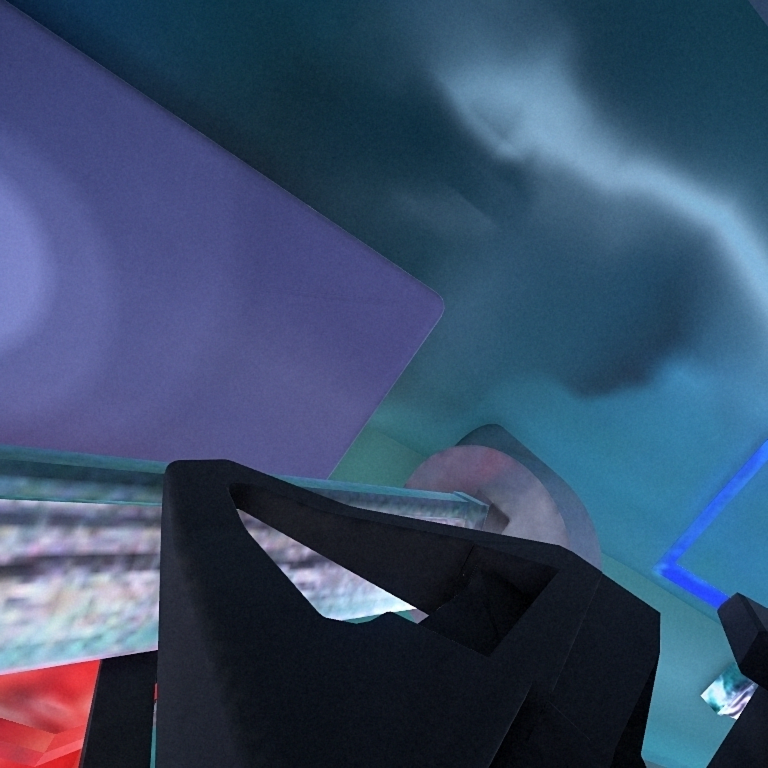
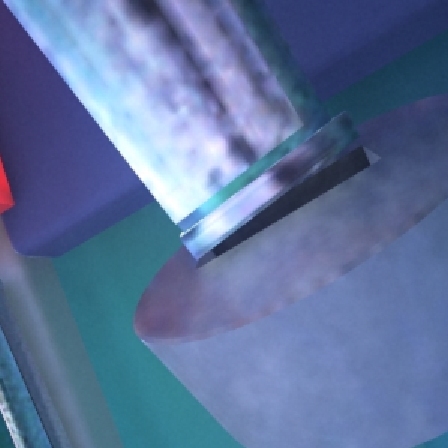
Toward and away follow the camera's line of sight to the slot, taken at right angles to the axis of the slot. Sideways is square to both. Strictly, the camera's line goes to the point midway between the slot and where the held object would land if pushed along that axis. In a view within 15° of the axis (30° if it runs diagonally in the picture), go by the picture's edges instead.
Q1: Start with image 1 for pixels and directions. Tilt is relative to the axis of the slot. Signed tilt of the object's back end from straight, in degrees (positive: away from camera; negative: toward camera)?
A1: +5.7°
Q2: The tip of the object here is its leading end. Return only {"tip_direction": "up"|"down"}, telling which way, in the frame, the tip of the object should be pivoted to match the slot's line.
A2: {"tip_direction": "up"}
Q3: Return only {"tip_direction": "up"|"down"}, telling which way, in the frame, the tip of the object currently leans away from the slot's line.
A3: {"tip_direction": "down"}
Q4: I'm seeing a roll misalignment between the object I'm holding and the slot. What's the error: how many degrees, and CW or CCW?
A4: 18.4° CCW
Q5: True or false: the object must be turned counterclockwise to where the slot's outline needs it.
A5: False
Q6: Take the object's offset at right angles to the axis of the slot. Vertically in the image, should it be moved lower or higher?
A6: Higher
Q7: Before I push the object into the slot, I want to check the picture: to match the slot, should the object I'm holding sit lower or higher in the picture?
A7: higher
